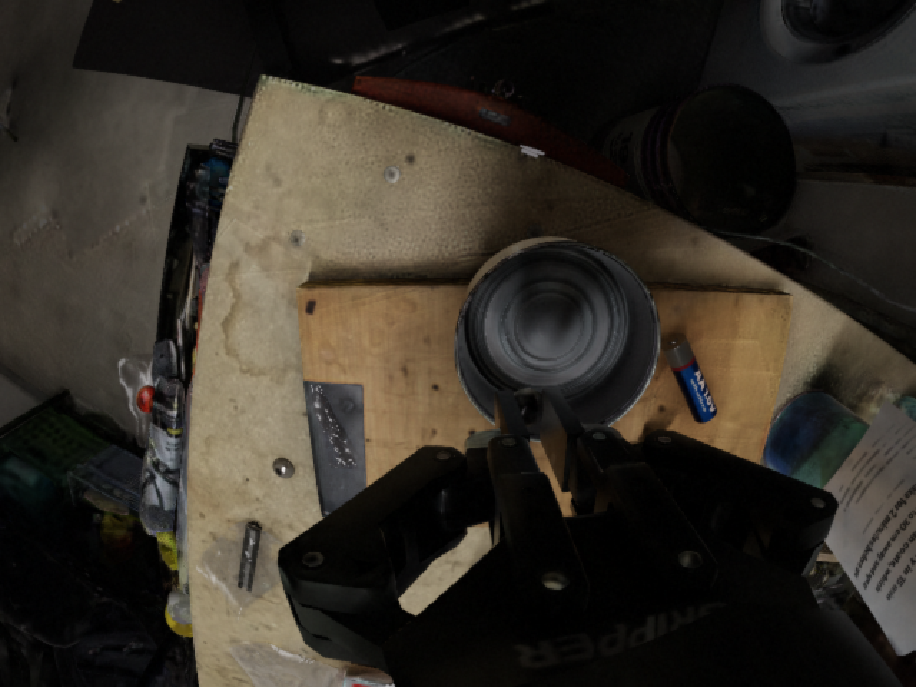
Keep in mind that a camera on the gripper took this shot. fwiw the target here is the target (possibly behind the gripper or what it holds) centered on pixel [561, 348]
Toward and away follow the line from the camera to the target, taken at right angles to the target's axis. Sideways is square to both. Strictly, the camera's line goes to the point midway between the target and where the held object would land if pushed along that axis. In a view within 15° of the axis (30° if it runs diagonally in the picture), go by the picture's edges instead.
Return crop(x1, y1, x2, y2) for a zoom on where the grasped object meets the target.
crop(320, 220, 750, 650)
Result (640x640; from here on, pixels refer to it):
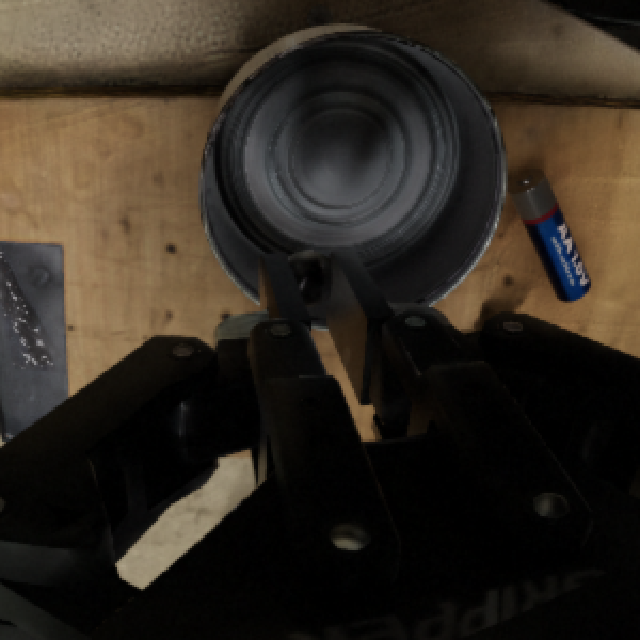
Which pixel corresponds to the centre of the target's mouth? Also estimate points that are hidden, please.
(358, 191)
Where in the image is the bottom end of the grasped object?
(306, 277)
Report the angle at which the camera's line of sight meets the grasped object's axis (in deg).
25
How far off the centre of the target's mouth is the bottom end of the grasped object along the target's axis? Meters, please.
0.0182 m
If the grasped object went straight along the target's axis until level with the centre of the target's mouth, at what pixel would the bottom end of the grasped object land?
(299, 248)
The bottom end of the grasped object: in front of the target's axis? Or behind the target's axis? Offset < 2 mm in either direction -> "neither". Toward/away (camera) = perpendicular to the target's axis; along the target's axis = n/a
Behind
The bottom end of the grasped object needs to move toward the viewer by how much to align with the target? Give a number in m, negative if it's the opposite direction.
0.0090
